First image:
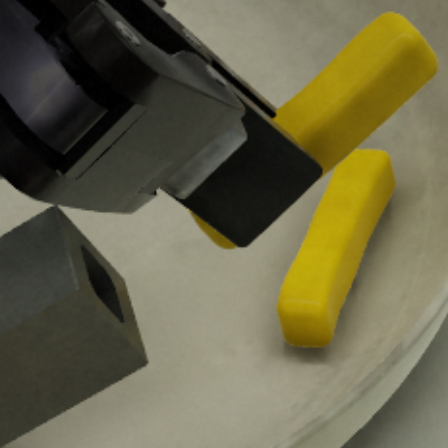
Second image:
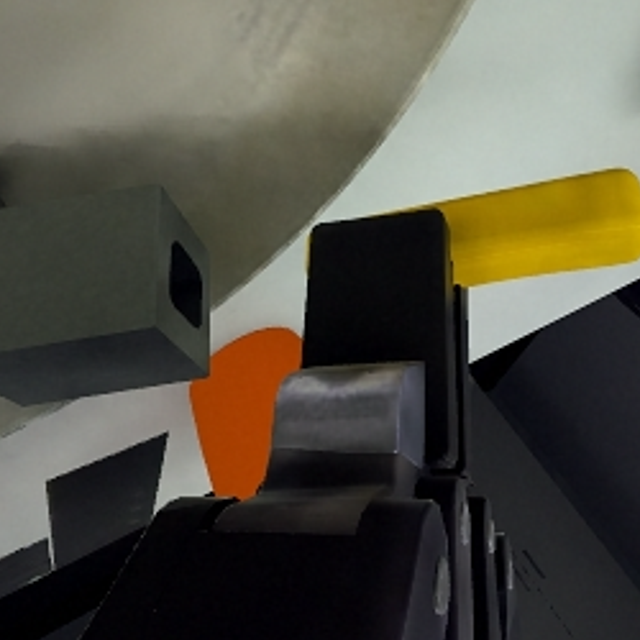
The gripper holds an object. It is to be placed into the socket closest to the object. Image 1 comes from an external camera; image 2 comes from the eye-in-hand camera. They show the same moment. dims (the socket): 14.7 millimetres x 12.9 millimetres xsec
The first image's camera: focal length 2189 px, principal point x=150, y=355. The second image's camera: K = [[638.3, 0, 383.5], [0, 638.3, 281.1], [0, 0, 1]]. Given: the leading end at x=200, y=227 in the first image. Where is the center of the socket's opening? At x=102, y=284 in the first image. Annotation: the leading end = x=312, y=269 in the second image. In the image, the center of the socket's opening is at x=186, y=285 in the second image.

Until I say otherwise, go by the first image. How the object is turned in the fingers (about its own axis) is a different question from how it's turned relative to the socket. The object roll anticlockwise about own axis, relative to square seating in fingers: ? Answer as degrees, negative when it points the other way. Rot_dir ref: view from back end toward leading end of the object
-1
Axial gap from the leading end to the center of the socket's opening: 21.9 mm
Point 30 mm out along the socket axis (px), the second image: x=358, y=258
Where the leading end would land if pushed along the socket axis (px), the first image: x=101, y=284
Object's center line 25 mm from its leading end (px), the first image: x=300, y=139
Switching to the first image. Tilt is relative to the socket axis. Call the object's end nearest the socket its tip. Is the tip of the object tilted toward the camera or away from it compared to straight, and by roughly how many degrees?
Toward the camera, 4°
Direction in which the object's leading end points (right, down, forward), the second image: [-0.96, 0.15, 0.24]
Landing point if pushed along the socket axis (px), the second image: x=187, y=289
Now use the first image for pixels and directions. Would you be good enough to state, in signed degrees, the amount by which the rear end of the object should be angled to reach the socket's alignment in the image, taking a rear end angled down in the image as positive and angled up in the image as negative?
+11°
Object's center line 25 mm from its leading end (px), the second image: x=456, y=244
